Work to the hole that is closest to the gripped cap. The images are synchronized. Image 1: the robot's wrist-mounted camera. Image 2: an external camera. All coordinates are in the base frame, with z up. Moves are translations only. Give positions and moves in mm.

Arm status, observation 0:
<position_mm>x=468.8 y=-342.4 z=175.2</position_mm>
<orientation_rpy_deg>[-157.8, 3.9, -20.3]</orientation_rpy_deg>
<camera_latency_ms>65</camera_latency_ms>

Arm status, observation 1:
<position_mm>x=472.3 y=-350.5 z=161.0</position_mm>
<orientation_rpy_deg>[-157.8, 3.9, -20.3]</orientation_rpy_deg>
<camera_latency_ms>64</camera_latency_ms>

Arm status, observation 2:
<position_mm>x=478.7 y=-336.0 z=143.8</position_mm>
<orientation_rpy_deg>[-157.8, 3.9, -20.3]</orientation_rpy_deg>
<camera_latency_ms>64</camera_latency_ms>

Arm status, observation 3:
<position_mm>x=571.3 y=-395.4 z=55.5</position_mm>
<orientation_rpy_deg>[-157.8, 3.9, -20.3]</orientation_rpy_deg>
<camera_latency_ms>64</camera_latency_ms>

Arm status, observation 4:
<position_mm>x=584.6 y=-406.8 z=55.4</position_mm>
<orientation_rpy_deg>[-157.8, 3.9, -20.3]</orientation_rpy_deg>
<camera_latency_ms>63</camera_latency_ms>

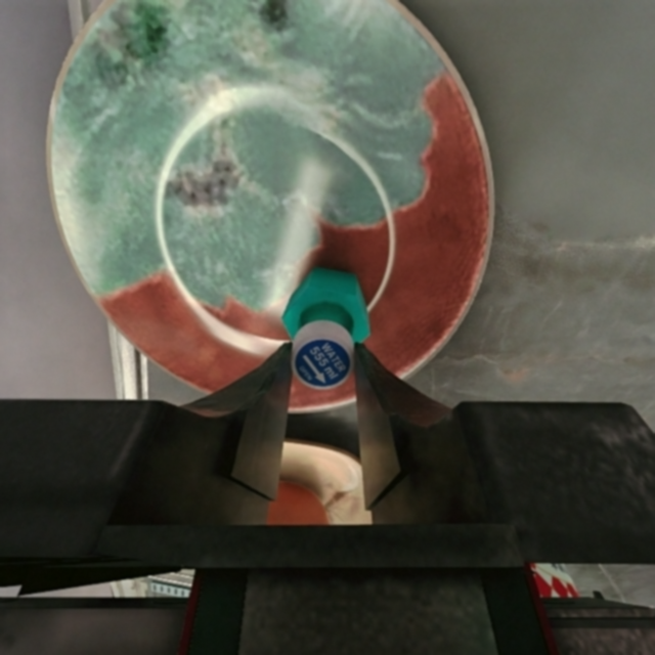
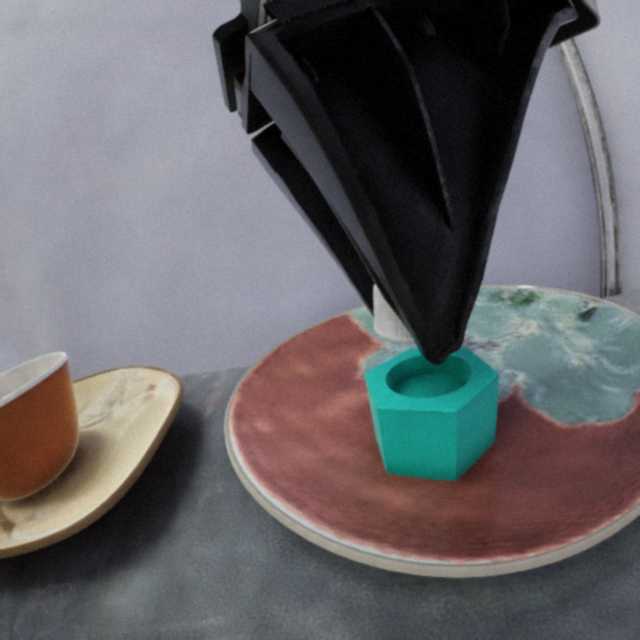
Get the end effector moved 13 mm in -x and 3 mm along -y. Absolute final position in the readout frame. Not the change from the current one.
x=571.6 y=-409.8 z=55.4

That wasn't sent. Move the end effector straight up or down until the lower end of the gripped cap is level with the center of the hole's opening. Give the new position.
x=584.6 y=-406.8 z=37.0

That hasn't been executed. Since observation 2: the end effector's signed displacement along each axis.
x=105.9 y=-70.8 z=-88.4

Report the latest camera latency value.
63 ms
